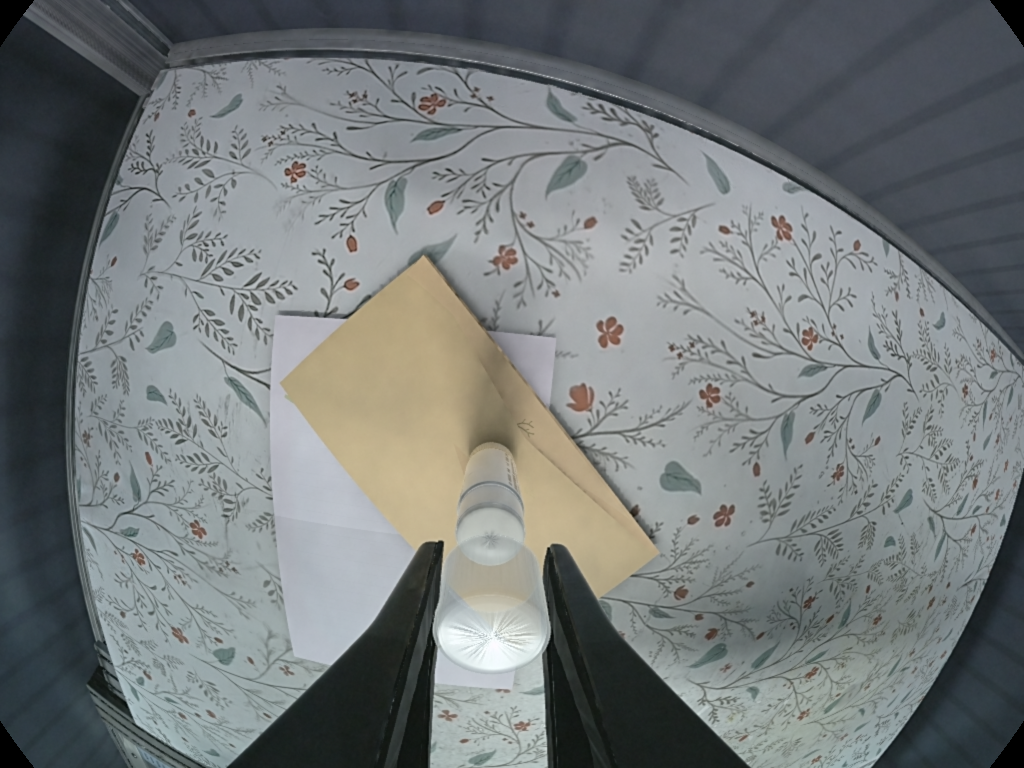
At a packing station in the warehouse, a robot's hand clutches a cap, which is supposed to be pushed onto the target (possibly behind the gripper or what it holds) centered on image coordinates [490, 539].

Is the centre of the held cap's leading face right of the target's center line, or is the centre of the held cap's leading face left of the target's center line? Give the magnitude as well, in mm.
0 mm
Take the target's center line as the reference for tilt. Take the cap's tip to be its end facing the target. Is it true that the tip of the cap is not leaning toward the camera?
No
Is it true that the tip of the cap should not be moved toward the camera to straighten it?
Yes
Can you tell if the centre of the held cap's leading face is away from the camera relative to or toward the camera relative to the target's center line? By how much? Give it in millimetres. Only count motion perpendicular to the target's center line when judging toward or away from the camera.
toward, 2 mm
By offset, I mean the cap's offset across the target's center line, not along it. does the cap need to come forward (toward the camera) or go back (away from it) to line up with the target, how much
back, 2 mm
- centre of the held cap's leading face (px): (491, 576)
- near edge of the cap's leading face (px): (491, 533)
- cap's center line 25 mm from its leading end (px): (491, 637)
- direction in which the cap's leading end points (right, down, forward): [-0.04, -0.12, 0.99]
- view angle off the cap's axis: 33 degrees
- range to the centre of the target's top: 14.0 cm
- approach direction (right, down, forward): [-0.04, -0.08, 1.00]
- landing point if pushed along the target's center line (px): (491, 533)
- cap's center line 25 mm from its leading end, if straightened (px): (491, 633)
